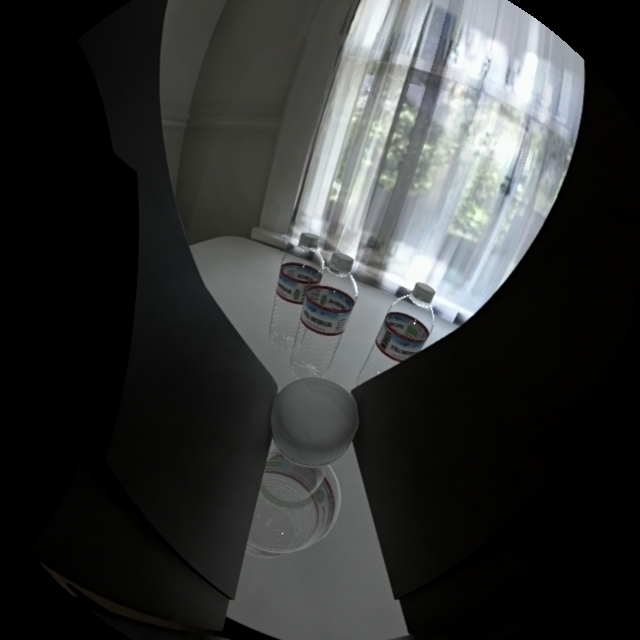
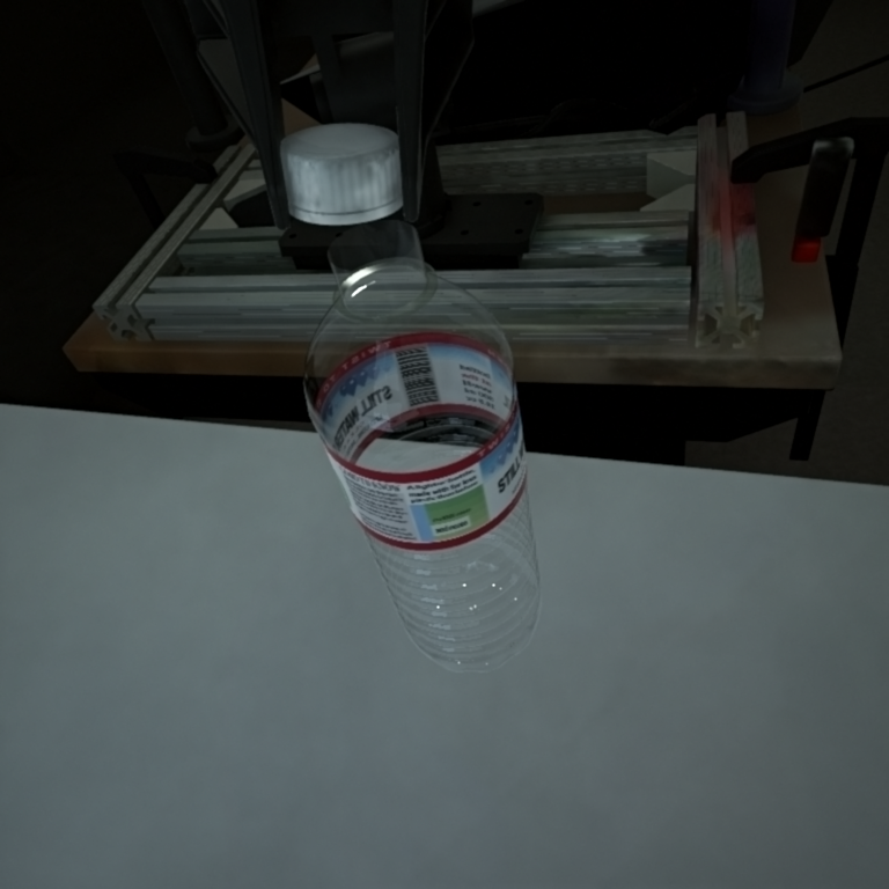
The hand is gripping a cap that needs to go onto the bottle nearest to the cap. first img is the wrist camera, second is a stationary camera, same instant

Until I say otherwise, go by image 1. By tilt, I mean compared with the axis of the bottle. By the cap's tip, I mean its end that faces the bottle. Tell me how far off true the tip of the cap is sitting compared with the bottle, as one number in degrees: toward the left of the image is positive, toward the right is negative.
-6°
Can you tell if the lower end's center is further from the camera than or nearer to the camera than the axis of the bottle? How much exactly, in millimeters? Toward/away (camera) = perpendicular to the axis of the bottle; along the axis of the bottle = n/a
Further, 7.4 mm
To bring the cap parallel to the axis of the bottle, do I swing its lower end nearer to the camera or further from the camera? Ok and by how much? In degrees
Nearer, 9°
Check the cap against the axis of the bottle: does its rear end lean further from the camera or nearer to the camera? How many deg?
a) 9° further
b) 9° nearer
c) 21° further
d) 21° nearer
b
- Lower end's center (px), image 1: (312, 430)
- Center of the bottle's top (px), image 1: (290, 476)
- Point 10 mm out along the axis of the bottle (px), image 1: (294, 467)
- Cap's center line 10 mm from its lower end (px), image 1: (314, 417)
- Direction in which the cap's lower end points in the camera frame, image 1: [-0.10, 0.76, 0.64]
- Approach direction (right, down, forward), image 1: [-0.25, 0.81, 0.53]
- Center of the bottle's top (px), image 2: (384, 286)
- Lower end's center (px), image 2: (346, 201)
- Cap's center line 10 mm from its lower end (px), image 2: (341, 158)
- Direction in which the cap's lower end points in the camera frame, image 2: [0.03, 0.78, 0.63]
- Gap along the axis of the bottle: 29.9 mm
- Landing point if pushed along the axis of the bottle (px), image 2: (376, 302)
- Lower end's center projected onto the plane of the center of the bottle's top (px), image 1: (296, 462)
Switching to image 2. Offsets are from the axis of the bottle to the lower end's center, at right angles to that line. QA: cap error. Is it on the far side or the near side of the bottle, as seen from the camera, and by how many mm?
Near side, 6.6 mm
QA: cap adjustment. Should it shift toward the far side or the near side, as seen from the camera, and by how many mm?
Far side, 6.6 mm
